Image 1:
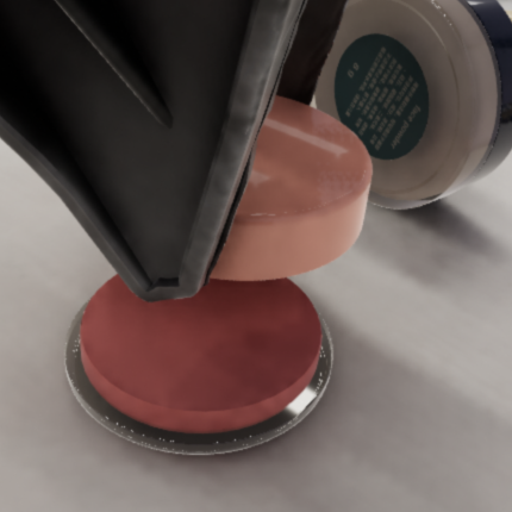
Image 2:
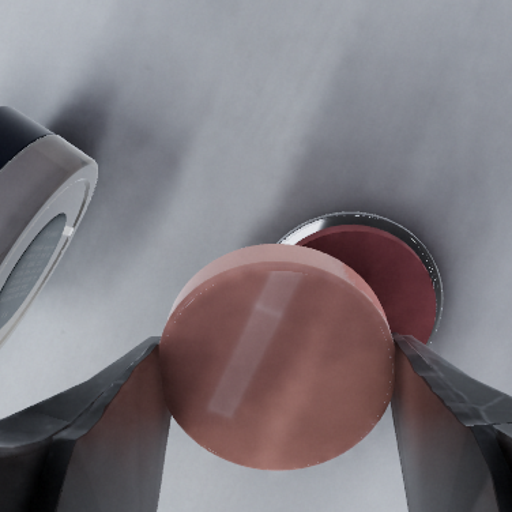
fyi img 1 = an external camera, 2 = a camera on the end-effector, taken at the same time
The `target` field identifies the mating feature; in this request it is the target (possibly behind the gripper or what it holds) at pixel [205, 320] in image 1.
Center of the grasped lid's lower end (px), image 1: (234,199)
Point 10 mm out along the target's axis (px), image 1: (207,281)
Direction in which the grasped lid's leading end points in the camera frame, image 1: [-0.16, 0.81, 0.57]
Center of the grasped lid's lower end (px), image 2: (277,351)
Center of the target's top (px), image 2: (350,315)
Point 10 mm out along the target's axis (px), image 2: (353,331)
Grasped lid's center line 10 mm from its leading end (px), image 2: (276,370)
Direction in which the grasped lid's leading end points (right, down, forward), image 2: [-0.01, -0.25, 0.97]
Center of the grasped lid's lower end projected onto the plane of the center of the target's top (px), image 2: (278,321)
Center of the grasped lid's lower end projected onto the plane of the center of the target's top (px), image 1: (229,265)
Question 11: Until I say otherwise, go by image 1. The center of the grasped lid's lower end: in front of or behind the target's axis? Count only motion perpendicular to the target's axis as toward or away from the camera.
Behind
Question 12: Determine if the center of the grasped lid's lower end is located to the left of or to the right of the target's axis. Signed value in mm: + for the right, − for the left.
4.1
